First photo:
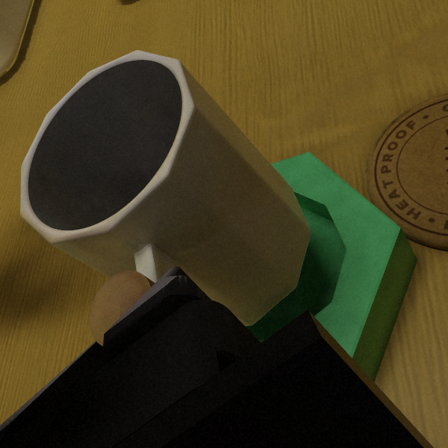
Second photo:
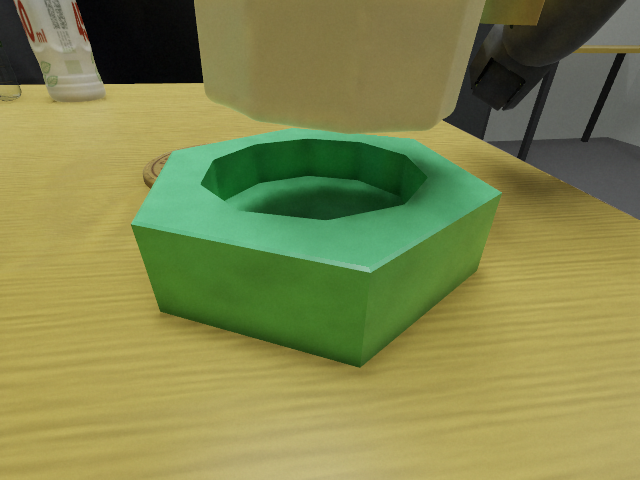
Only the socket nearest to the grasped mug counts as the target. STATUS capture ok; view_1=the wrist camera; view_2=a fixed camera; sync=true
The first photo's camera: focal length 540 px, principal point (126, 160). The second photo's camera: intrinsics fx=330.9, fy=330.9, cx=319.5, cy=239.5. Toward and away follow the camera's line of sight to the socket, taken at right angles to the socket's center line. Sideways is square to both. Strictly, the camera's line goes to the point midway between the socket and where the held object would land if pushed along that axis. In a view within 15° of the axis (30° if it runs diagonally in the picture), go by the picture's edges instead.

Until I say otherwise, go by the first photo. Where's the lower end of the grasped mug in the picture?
(229, 248)
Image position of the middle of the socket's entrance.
(259, 259)
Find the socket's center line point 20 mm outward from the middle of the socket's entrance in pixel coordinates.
(243, 242)
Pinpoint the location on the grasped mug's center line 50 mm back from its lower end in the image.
(175, 204)
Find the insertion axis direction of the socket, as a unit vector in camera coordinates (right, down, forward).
[0.56, 0.55, 0.62]
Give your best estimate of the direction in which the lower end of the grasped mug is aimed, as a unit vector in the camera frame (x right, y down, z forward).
[0.60, 0.49, 0.64]
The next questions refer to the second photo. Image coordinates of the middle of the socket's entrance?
(314, 168)
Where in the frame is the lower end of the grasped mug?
(329, 103)
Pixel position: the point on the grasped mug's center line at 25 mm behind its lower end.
(337, 18)
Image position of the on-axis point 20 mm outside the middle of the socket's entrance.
(314, 116)
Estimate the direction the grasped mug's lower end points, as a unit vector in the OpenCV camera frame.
[-0.08, 0.83, 0.55]
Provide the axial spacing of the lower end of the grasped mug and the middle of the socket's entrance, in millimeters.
25.3 mm
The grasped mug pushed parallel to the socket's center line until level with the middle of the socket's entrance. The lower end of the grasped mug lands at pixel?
(328, 171)
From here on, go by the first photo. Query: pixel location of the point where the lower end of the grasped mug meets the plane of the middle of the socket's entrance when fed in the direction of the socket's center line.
(251, 269)
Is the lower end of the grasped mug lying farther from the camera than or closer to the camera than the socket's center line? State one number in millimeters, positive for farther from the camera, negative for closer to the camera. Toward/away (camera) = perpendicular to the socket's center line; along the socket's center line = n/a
-1.1
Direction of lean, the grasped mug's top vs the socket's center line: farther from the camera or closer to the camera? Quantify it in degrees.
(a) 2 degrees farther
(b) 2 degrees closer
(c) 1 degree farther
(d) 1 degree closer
b
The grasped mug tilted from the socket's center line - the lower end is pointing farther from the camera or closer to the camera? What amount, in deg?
farther, 2 degrees
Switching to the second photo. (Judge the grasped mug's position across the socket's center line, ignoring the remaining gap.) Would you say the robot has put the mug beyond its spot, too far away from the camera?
No
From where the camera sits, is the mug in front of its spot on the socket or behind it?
in front
